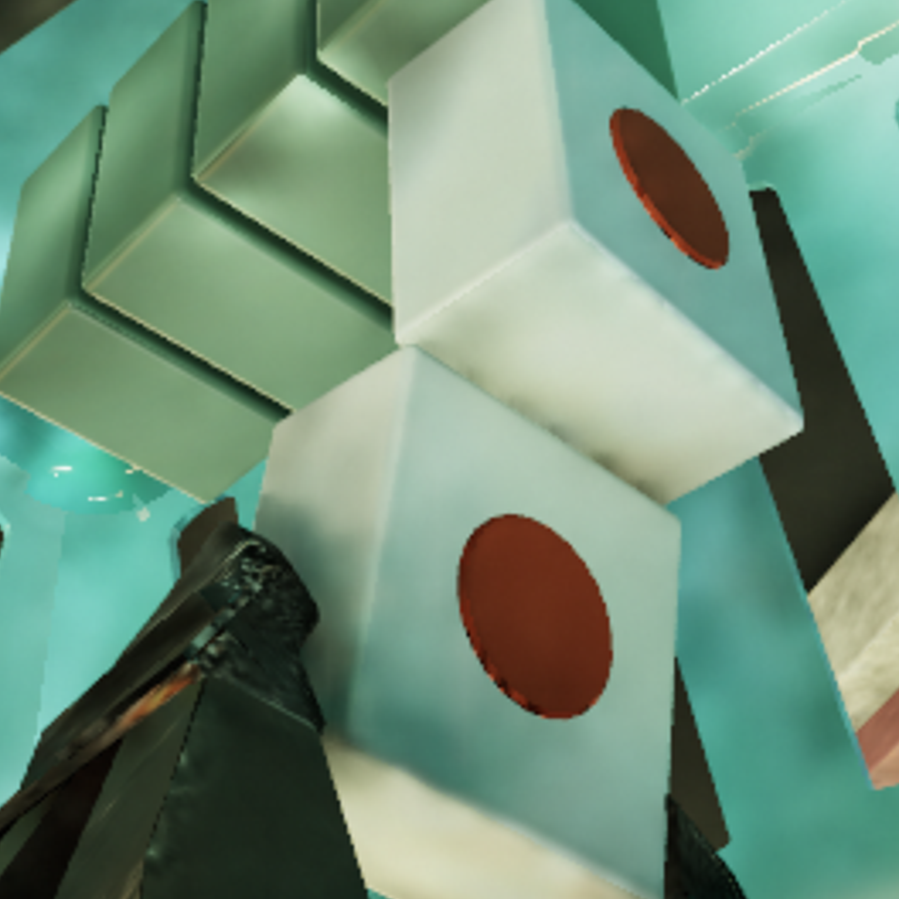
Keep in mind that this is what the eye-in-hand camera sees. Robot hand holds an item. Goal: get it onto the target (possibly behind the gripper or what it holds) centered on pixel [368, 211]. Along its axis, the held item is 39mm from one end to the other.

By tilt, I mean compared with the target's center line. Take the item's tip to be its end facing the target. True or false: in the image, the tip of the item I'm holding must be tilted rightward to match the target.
False
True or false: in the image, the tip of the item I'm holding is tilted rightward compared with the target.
True
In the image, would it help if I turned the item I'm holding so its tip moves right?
No
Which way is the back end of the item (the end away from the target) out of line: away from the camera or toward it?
Away from the camera
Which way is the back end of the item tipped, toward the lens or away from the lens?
Away from the lens
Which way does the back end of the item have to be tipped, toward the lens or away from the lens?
Toward the lens
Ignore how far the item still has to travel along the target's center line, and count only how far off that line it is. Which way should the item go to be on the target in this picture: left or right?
left
